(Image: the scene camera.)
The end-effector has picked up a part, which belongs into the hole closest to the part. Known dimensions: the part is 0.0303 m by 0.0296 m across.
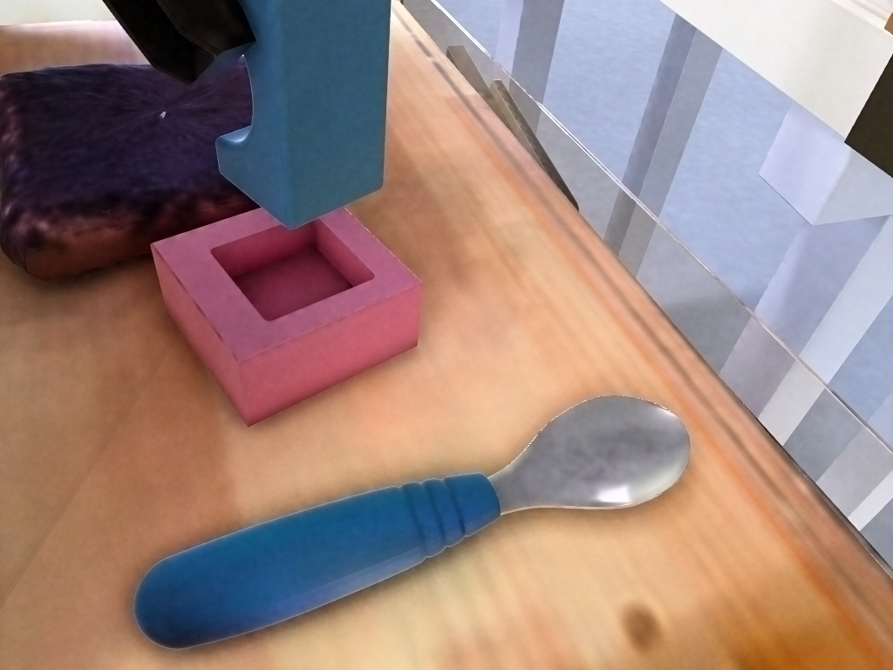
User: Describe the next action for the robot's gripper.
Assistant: Turn the part 7 degrees clockwise, as seen from its upper end. Move the part 4 mm to the left and 3 mm nearer to the camera. Then slide it straight in.
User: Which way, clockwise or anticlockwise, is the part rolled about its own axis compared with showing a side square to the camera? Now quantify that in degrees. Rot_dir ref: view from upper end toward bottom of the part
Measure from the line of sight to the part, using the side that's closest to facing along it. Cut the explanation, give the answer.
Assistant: Anticlockwise, 35 degrees
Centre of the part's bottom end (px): (302, 182)
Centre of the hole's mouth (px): (292, 263)
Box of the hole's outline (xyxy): [207, 213, 377, 322]
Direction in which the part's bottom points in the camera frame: [-0.10, 0.69, 0.72]
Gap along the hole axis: 24 mm
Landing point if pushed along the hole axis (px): (306, 256)
